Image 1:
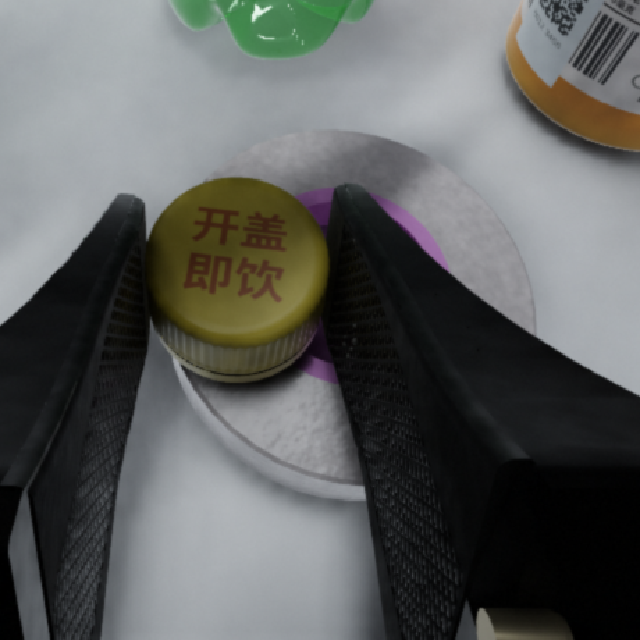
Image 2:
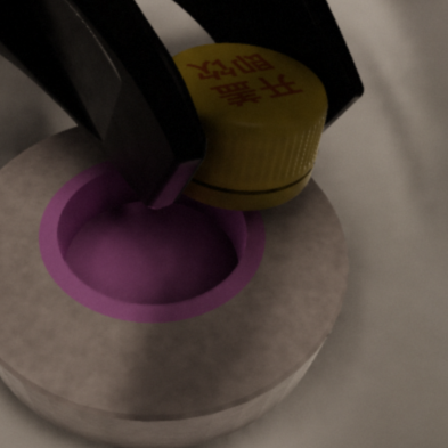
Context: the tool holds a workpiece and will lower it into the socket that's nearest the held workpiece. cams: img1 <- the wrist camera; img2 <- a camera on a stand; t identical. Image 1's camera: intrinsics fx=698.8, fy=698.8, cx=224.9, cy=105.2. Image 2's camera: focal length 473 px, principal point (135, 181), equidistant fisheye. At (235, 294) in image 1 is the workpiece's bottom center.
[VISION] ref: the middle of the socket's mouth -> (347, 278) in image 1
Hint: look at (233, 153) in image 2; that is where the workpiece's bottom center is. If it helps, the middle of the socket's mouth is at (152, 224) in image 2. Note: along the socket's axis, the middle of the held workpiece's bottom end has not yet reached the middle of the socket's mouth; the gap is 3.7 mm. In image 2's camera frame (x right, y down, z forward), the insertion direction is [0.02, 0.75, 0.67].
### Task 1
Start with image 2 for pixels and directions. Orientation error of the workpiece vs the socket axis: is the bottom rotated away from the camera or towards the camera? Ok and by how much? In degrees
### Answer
0 degrees

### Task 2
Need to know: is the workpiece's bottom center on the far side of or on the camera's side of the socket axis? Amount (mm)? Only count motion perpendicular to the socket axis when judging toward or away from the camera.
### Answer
16.9 mm to the far side

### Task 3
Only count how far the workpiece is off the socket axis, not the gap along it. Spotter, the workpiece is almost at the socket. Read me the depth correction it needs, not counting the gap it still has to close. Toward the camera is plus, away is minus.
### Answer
+16.9 mm
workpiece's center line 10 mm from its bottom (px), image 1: (236, 270)
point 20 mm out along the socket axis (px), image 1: (366, 227)
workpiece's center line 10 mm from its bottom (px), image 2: (240, 110)
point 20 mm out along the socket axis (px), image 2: (152, 129)
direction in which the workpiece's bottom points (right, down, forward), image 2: [0.00, 0.74, 0.67]
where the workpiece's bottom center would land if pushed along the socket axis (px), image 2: (231, 168)
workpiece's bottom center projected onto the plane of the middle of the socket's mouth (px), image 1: (234, 302)
